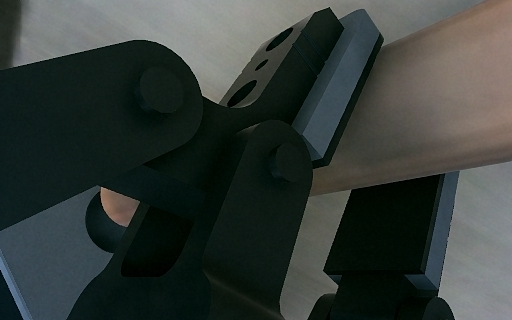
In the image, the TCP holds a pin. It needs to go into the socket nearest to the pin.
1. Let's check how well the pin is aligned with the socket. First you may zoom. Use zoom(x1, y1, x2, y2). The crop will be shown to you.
zoom(20, 130, 210, 320)
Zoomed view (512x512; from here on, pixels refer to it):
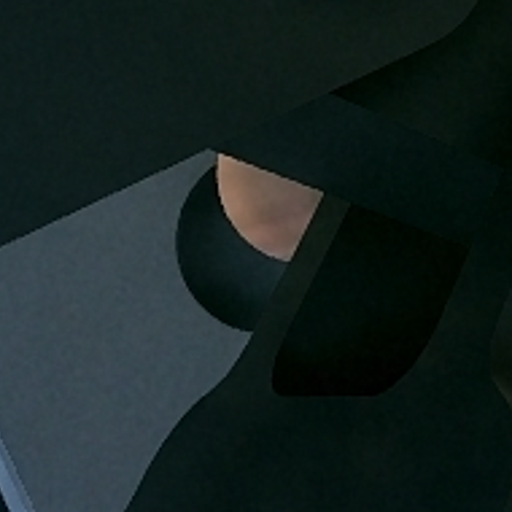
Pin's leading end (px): (298, 176)
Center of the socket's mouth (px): (272, 238)
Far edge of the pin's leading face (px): (372, 159)
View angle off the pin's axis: 25°
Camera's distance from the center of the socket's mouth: 20.1 cm
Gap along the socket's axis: 14.1 mm
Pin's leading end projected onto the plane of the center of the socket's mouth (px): (268, 185)
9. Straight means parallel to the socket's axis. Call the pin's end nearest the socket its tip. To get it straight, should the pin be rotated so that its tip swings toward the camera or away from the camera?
Away from the camera
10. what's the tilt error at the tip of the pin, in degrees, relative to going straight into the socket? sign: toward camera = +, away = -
+5°
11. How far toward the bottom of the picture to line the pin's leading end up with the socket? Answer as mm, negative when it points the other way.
8.6
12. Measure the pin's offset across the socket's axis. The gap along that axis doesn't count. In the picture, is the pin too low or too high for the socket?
It's too high in the picture.
